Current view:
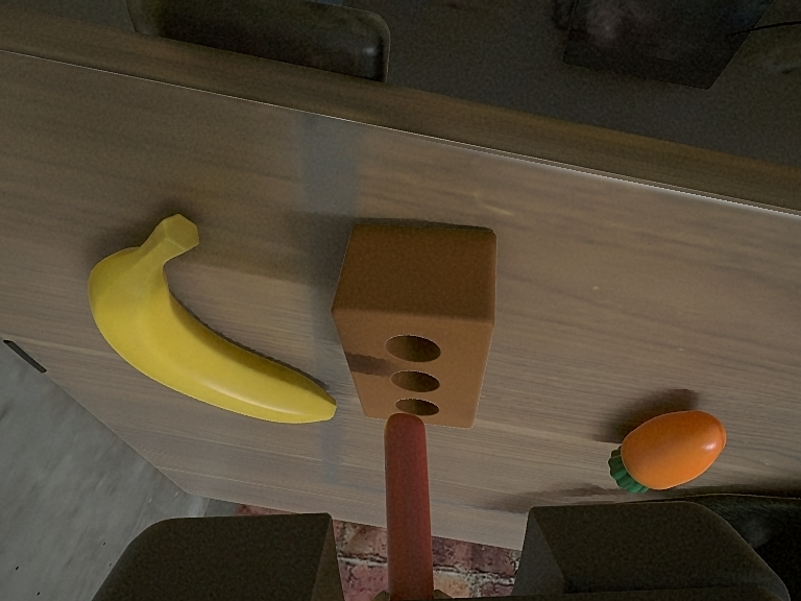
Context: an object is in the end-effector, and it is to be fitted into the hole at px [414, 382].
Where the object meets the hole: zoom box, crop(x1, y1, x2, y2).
crop(280, 281, 600, 601)
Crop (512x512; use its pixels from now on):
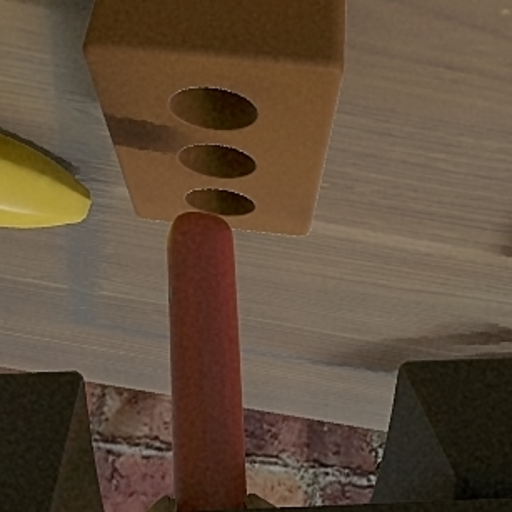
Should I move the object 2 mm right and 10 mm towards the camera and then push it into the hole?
Not yet. That move goes the wrong way. Tilt the object's rear end 5° left and 5° away from the camera, pivoting on its leading end. Move the object 2 mm right and 10 mm away from the camera. Then slide it straight in.
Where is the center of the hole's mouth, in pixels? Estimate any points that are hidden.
x=216, y=162
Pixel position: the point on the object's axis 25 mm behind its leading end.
x=194, y=327
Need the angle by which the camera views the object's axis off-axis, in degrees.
65
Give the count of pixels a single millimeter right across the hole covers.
3.9
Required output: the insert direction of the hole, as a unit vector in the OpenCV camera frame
[0.13, -0.82, 0.56]
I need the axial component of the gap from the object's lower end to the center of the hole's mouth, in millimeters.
19
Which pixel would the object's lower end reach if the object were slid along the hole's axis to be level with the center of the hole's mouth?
x=208, y=143
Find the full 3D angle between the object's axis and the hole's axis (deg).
7
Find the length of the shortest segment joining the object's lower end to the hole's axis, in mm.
10
